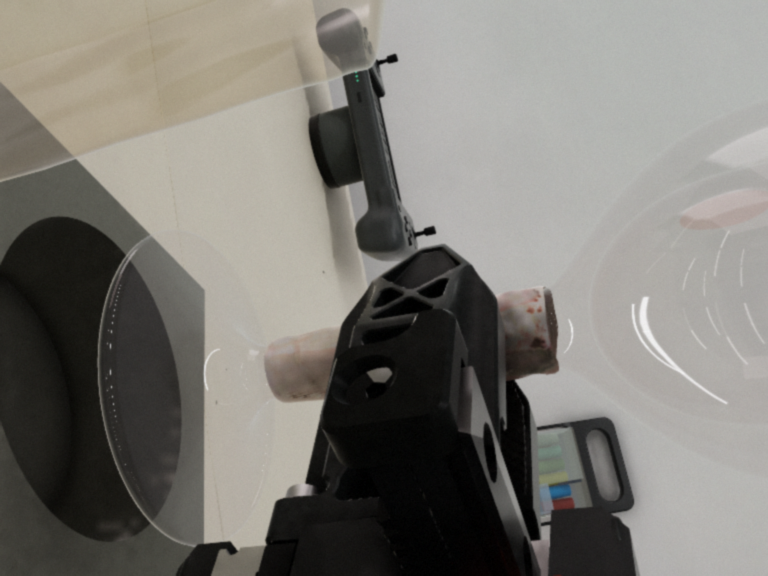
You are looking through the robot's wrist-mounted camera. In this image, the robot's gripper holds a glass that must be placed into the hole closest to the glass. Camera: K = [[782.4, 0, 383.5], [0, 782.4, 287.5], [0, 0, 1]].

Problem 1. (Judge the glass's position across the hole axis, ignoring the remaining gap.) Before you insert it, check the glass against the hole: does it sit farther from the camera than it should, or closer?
Farther
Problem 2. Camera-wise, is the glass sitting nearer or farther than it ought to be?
farther
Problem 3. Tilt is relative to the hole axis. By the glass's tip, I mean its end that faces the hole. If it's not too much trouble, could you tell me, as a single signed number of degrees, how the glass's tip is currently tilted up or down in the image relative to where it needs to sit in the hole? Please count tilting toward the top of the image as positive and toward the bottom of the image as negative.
+3.6°
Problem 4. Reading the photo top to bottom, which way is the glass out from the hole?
Toward the bottom
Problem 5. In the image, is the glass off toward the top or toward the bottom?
Bottom
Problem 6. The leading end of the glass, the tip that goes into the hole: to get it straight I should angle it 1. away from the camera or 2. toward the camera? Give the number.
2
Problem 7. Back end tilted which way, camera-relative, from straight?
Toward the camera.
